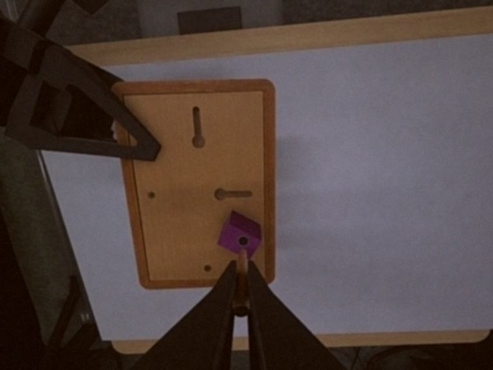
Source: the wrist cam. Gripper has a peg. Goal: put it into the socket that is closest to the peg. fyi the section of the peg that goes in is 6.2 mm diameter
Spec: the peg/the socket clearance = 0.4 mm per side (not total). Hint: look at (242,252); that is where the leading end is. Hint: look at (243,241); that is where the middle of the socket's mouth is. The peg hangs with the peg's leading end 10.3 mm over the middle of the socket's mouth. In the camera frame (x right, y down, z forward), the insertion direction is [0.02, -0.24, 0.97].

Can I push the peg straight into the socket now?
Not yet. Swing the peg's rear end 5 degrees toward the camera, pivoting on its leading end. Shift the peg 2.0 mm toward the camera. Then guide it straight in.
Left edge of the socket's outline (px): (238,240)
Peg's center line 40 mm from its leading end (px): (241,309)
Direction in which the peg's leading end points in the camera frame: [0.00, -0.32, 0.95]
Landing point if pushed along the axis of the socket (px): (243,243)
